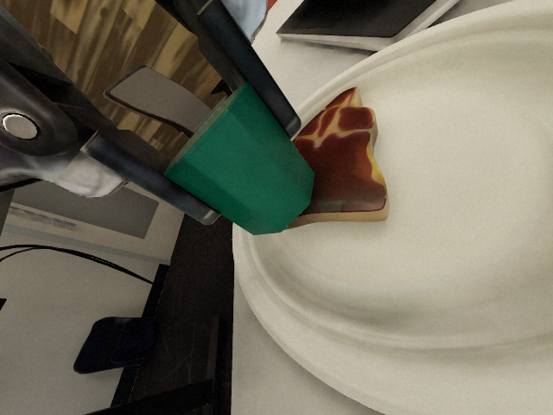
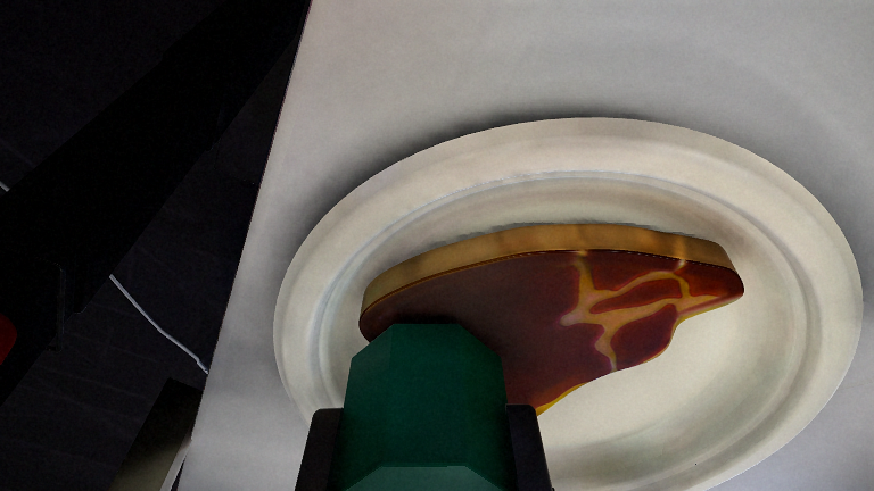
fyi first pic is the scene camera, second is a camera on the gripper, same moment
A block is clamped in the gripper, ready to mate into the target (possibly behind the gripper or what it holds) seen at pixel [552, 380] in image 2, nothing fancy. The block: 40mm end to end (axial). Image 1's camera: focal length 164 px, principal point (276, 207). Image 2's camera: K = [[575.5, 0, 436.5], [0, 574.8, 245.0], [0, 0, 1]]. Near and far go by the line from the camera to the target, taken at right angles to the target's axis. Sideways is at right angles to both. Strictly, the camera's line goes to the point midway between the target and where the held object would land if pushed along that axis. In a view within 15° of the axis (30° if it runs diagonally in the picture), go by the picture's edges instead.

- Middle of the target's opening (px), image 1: (344, 156)
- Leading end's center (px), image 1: (277, 198)
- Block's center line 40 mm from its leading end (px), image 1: (203, 128)
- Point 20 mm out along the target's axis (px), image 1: (326, 120)
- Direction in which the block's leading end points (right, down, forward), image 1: [0.60, 0.54, 0.59]
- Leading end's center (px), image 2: (426, 379)
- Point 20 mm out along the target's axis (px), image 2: (562, 445)
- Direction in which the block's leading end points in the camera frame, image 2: [-0.01, -0.53, 0.85]
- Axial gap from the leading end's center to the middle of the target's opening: 6.7 mm
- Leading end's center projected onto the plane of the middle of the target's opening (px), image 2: (428, 359)
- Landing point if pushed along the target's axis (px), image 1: (285, 205)
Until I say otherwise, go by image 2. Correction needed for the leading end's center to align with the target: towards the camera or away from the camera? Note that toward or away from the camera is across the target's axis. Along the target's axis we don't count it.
Away
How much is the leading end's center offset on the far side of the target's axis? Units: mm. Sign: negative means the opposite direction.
-9.5
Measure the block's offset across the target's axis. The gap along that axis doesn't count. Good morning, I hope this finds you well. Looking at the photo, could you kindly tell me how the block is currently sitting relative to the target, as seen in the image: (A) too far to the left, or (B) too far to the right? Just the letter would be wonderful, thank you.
A
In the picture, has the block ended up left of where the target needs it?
Yes
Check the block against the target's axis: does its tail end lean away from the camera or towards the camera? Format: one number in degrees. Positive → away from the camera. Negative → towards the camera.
-6
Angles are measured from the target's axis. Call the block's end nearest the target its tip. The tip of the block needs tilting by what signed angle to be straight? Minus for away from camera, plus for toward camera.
+6°
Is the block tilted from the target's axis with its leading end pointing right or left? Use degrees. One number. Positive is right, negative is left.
-4
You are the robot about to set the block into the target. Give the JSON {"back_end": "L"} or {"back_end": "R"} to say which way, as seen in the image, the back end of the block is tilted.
{"back_end": "R"}
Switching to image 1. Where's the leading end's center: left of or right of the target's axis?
Left
